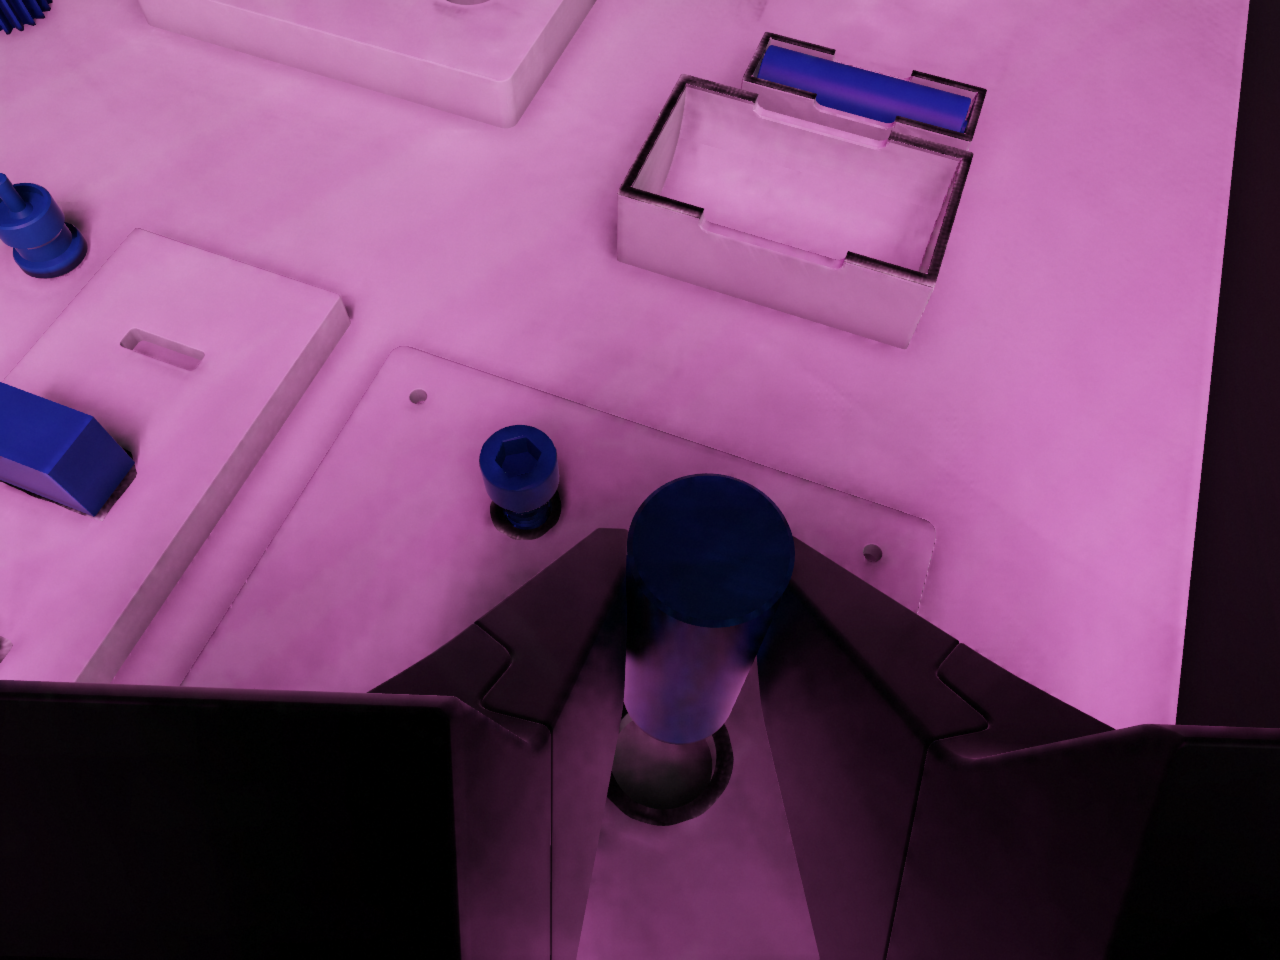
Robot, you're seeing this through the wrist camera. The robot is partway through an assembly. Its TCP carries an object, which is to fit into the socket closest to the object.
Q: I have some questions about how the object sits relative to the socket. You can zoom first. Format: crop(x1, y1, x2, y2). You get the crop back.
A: crop(420, 490, 840, 910)
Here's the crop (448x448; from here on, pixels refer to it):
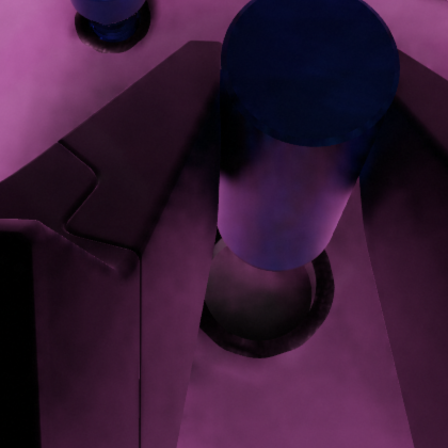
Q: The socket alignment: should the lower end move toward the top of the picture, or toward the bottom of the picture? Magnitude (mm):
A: 4.5 mm down
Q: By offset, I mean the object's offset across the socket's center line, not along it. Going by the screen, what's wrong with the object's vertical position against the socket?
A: It's high
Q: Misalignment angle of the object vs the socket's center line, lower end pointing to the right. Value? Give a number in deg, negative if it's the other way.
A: 0
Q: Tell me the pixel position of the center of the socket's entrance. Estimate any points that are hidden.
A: (259, 280)
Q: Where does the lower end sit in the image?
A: (275, 211)
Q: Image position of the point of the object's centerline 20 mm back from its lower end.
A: (286, 163)
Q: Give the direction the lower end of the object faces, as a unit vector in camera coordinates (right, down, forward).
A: [-0.03, 0.47, 0.88]
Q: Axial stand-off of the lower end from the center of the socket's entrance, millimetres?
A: Can't tell exactly from nearly end-on: roughly 10 to 27 mm. A look from the side would help.
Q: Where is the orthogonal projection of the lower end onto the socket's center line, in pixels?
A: (266, 244)
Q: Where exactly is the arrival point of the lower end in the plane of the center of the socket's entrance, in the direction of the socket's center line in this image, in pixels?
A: (267, 250)
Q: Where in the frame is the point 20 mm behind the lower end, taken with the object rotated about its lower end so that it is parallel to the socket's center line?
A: (285, 161)
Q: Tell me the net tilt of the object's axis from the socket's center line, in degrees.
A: 1
